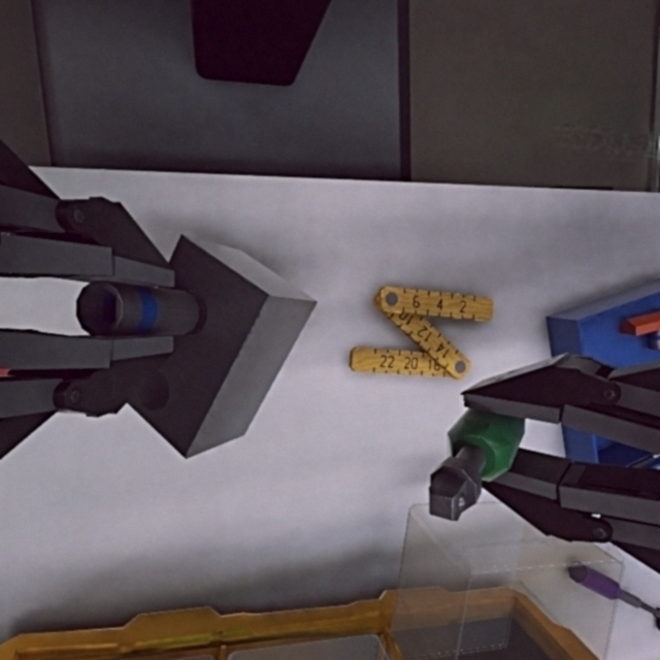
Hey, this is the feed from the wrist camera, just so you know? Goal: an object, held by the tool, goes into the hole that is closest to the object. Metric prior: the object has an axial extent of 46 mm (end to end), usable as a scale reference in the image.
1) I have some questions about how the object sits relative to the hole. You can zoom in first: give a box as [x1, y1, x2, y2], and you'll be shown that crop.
[20, 220, 230, 430]
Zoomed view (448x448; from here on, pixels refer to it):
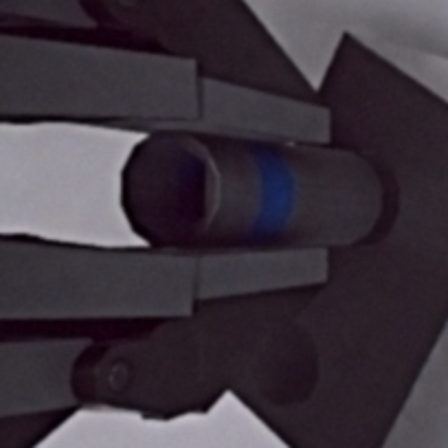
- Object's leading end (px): (341, 197)
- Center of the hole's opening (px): (361, 199)
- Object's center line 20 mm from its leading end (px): (277, 194)
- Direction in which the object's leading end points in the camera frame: [0.25, -0.01, 0.97]
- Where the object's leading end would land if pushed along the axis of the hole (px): (352, 198)
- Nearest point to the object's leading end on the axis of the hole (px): (351, 198)

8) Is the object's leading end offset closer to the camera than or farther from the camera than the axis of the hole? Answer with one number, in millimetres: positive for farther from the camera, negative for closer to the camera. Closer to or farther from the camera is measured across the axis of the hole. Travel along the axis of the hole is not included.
2.5

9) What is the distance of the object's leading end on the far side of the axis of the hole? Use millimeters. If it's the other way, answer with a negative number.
2.5

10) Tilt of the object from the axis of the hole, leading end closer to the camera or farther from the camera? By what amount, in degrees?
9.1° farther

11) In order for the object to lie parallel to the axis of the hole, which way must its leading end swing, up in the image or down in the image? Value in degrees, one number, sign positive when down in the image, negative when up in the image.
-0.4
